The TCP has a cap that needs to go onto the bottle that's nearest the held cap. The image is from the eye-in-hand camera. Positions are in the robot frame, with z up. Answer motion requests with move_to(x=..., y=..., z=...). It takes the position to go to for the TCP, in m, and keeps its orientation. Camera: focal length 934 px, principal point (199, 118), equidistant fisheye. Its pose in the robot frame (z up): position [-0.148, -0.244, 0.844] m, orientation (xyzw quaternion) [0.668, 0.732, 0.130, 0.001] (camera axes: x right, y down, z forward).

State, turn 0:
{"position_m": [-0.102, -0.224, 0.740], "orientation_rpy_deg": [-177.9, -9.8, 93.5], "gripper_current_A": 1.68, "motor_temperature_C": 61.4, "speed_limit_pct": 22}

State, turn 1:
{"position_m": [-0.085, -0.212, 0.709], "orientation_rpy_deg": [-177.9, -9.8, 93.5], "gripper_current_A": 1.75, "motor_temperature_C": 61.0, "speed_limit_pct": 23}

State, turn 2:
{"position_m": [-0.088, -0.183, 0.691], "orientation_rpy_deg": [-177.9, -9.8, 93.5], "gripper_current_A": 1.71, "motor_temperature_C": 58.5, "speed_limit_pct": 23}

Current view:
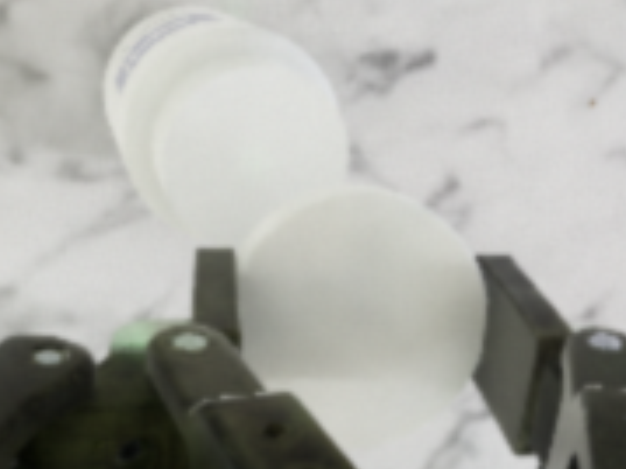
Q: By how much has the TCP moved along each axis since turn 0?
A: [0.014, 0.041, -0.049]

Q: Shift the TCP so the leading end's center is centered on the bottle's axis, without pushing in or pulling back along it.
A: move_to(x=-0.107, y=-0.195, z=0.691)
